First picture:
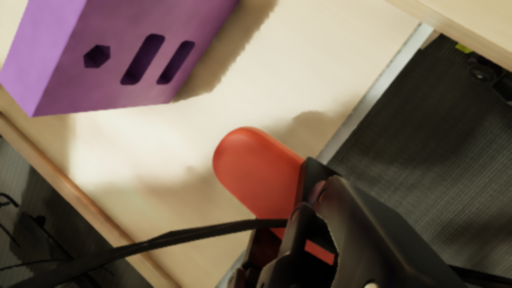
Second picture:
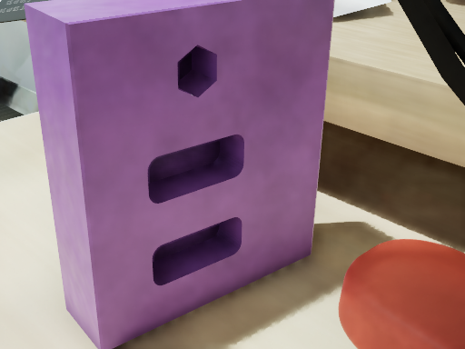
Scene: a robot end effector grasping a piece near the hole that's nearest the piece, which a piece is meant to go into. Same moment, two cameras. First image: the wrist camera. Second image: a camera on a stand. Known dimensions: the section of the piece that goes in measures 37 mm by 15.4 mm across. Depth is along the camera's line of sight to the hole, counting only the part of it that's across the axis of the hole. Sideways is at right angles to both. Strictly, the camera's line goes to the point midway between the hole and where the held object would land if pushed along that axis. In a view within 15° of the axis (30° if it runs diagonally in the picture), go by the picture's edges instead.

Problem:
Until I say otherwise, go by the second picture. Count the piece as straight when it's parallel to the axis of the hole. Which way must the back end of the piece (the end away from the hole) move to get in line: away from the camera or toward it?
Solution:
Toward it
